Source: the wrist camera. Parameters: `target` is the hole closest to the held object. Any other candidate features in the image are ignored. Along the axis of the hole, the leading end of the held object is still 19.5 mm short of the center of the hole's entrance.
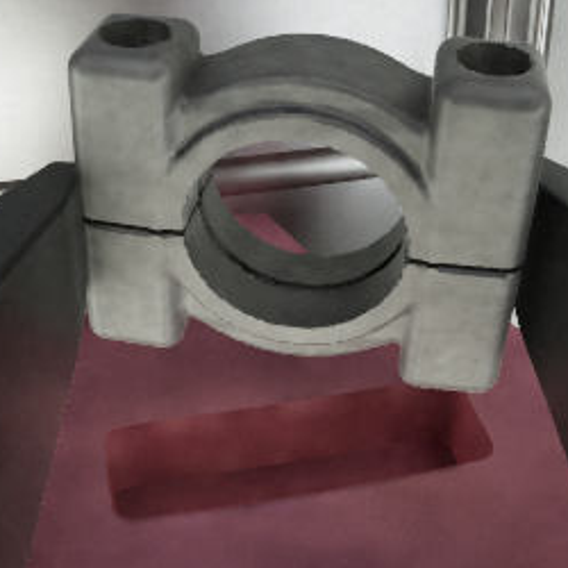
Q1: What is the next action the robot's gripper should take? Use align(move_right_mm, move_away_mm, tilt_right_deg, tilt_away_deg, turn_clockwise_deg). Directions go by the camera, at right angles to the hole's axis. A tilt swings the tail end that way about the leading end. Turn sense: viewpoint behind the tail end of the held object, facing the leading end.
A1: align(1.0, 0.6, -1, 0, -23)

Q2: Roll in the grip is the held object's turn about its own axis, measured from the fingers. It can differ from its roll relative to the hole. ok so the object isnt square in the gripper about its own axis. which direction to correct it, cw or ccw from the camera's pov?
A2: ccw

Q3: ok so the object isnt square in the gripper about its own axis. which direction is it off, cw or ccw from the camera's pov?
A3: cw

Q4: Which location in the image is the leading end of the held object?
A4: (297, 341)

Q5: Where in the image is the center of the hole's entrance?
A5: (299, 446)

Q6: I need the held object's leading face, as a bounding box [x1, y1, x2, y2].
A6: [91, 281, 493, 401]

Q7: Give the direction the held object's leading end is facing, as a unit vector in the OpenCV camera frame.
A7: [0.00, 0.91, 0.41]

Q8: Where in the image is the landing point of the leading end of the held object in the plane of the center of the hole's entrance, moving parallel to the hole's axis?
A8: (291, 449)

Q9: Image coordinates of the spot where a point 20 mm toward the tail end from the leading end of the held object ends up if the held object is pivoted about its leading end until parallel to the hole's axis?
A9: (303, 203)
